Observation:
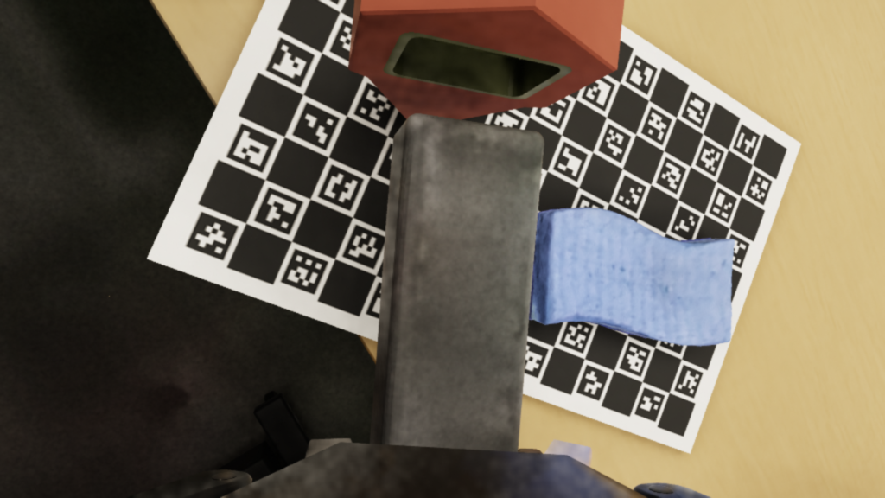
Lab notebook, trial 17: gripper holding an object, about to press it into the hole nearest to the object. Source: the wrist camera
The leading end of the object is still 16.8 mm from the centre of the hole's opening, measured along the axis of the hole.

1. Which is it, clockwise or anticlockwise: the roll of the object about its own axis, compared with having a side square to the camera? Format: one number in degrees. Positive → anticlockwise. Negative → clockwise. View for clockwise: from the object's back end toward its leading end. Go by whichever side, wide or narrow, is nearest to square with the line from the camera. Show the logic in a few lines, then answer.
Across its leading end, its midline runs from (401, 120) to (526, 139)
Square to the camera, that would run from (401, 125) to (531, 135)
So it's rolled about 16° clockwise
=> -16

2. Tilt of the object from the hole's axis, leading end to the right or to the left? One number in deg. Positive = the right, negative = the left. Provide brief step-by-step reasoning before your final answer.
Leading end at (466, 130)
50 mm back along its center line: (452, 288)
If it were straight, that would be at (450, 288)
The difference has a component of 1.9 px to the right
At about 3.16 px/mm, that's 1.9 / 3.16 = 0.6 mm
Its back end leans asin(0.6 / 50) = 1° that way, so its leading end points to the left
=> -1

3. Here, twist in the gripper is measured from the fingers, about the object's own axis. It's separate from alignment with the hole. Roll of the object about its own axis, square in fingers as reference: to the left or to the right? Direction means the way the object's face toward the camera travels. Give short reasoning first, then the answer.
Across its leading end, its midline runs from (401, 120) to (526, 139)
Square in the fingers, that would run from (401, 124) to (531, 136)
So it's rolled about 14° to the right
=> Right

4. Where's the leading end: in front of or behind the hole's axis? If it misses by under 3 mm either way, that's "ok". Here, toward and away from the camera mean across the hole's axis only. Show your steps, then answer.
Leading end at (466, 130), hole at (472, 71)
Gap along the axis ≈ 16.8 mm
Pushed straight in, it lands at (471, 77)
Its miss has a component of 6.3 px away from the viewer
Scale that way ≈ 1.18 px/mm
Offset = 6.3 / 1.18 = 5.3 mm
=> Behind

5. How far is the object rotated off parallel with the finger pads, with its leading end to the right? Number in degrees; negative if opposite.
4

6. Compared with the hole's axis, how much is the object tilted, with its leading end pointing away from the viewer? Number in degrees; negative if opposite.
0

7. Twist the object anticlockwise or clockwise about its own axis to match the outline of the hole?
Clockwise
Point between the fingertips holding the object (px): (439, 479)
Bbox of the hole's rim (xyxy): [391, 34, 565, 98]
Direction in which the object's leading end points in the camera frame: [0.09, -1.00, -0.01]
